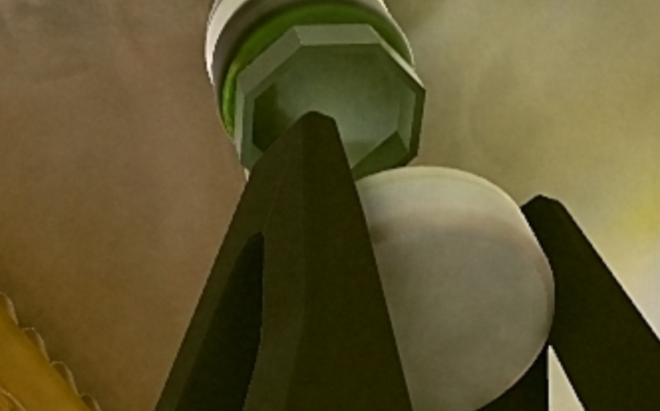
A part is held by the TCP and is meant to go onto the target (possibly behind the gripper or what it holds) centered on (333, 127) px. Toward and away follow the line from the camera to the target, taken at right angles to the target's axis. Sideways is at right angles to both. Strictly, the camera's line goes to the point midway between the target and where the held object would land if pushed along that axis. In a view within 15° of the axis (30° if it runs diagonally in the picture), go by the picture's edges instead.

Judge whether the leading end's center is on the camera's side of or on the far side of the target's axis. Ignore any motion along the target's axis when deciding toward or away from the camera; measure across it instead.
Far side

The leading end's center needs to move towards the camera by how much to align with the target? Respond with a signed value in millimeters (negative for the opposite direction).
+8

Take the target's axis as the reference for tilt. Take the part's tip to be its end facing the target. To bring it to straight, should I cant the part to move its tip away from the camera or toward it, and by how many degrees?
Tip away from the camera, 2°

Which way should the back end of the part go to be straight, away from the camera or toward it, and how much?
Toward the camera, 2 degrees.

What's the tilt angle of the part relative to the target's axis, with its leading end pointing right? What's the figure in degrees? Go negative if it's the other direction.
+2

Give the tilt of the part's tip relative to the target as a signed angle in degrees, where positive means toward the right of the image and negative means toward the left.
+2°
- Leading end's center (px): (401, 276)
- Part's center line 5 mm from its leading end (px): (412, 306)
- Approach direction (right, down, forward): [-0.18, -0.37, 0.91]
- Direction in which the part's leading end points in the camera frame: [-0.16, -0.41, 0.90]
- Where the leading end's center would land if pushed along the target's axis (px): (354, 168)
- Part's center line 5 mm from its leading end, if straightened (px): (413, 304)
